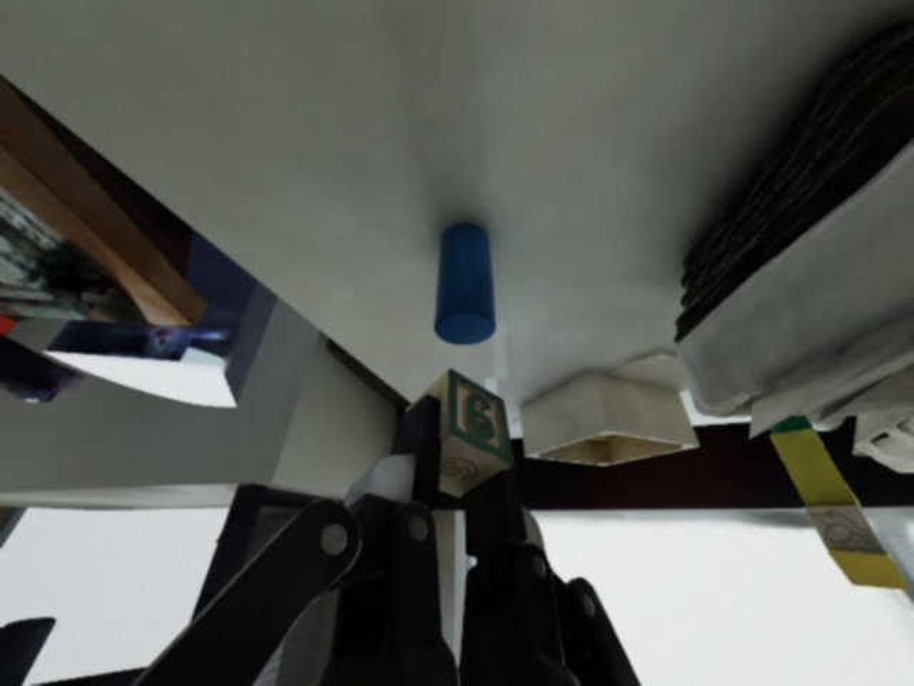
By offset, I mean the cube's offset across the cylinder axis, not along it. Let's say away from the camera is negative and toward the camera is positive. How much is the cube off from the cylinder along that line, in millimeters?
-5.3 mm
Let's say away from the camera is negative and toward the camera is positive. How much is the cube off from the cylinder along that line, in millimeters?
-5.3 mm
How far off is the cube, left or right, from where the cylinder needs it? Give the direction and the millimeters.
4.6 mm left
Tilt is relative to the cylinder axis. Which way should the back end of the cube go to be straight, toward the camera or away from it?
Away from the camera, by 21°.
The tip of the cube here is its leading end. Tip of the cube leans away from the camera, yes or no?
Yes
